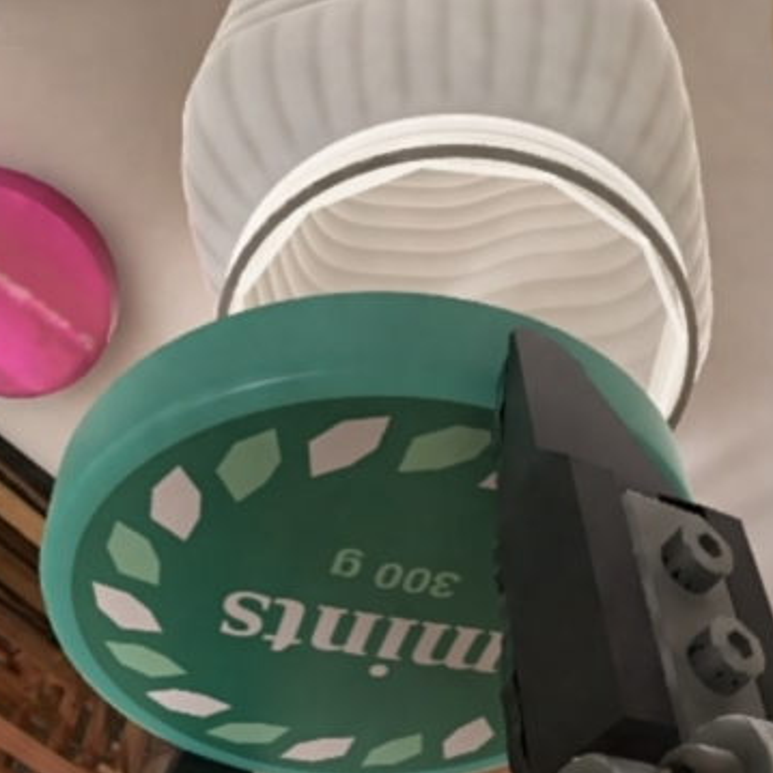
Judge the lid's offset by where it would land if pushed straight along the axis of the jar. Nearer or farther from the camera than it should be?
nearer
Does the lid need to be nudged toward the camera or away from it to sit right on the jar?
Away from it
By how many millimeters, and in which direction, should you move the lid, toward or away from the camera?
5.0 mm away from the camera
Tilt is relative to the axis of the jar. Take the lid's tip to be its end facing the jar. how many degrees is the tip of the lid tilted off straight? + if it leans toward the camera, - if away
+3°
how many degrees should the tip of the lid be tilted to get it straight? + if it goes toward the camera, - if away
-3°
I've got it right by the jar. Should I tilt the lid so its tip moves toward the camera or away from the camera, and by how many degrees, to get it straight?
Tip away from the camera, 3°
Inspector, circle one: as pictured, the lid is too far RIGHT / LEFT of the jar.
Left
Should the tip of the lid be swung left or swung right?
It should be swung right.
